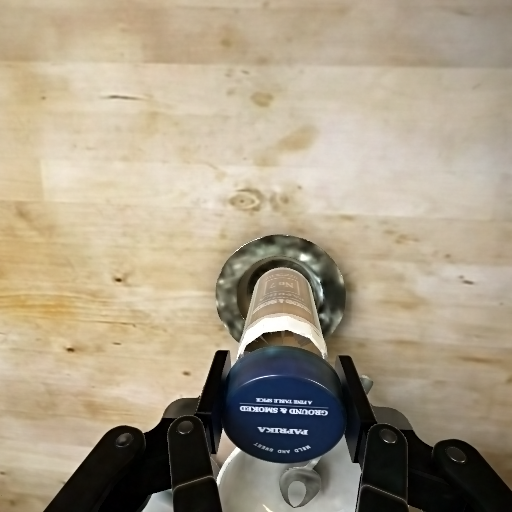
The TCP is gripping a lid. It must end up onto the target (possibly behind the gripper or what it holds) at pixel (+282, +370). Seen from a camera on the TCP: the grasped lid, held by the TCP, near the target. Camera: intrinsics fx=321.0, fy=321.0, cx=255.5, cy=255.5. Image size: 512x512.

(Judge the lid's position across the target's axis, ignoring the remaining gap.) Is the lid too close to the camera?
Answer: No.
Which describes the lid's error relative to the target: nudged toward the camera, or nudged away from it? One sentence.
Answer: It's nudged away from the camera.
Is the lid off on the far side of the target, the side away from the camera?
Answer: Yes
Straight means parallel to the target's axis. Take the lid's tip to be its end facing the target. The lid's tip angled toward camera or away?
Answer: toward
